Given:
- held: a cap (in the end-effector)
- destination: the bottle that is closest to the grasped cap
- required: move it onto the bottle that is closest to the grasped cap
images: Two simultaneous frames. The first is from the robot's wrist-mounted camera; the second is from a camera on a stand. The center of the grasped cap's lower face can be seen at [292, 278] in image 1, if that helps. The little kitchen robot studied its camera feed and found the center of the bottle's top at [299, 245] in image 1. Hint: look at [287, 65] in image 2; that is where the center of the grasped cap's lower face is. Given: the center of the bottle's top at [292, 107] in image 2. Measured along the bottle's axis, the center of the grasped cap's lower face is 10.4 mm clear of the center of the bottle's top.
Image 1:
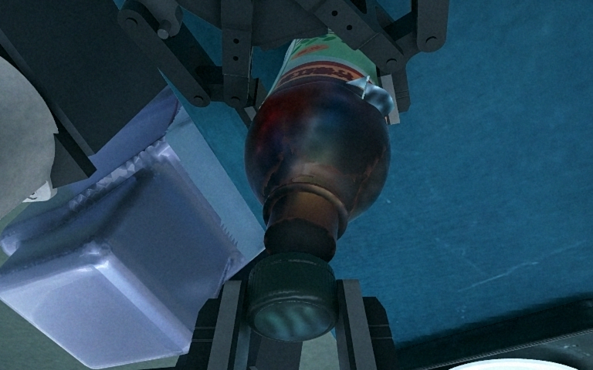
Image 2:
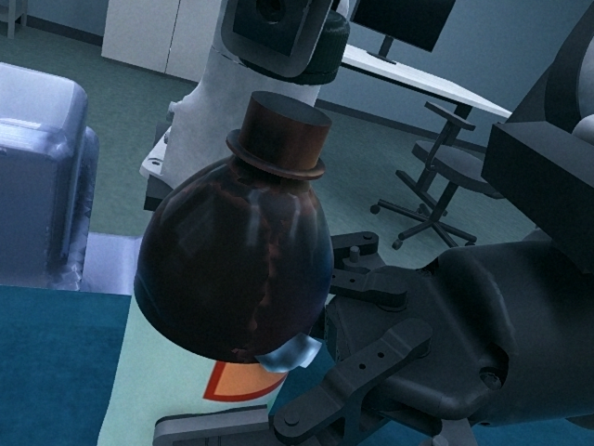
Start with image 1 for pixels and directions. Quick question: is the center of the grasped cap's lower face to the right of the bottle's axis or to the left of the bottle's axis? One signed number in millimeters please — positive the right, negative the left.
-0.2
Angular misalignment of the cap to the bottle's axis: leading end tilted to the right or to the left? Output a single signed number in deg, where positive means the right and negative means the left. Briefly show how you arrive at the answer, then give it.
Leading end at [292, 278]
10 mm back along its center line: [292, 305]
If it were straight, that would be at [287, 303]
The difference has a component of 5.4 px to the right
At about 3.19 px/mm, that's 5.4 / 3.19 = 1.7 mm
Its rear end leans asin(1.7 / 10) = 10° that way, so its leading end points to the left
Final answer: -10
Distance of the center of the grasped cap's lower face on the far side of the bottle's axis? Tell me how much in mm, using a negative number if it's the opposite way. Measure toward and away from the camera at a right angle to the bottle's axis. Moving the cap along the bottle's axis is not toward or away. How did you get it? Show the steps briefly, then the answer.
Image 1: leading end at [292, 278], bottle at [299, 245]
Image 2: leading end at [287, 65], bottle at [292, 107]
Let g be the gap along the axis, d the offset away from image 1's camera, and s the offset to the right in image 1
s ≈ -0.2 mm
In image 1 it looks 11.3 mm out along the axis: 0.71 g + 0.7 d = 11.3
In image 2 it looks -5.4 mm across the axis (right is positive): -0.98 d - 0.21 s = -5.4
Solving: g = 10.4 mm, d = 5.6 mm
Final answer: 5.6
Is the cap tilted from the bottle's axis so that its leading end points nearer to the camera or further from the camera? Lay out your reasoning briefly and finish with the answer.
If it were straight, the cap would be seen about 50° from end-on
It's seen about 55° from end-on
Its rear end leans 55 - 50 = 5° further from the camera, so its leading end points nearer to the camera
Final answer: nearer
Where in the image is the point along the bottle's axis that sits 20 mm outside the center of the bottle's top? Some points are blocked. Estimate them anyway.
[290, 291]
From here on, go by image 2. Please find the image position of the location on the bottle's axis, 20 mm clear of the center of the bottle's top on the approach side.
[316, 38]
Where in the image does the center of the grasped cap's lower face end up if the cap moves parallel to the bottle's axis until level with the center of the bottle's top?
[275, 100]
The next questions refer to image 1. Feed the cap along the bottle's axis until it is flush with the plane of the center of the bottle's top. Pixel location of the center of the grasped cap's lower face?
[296, 256]
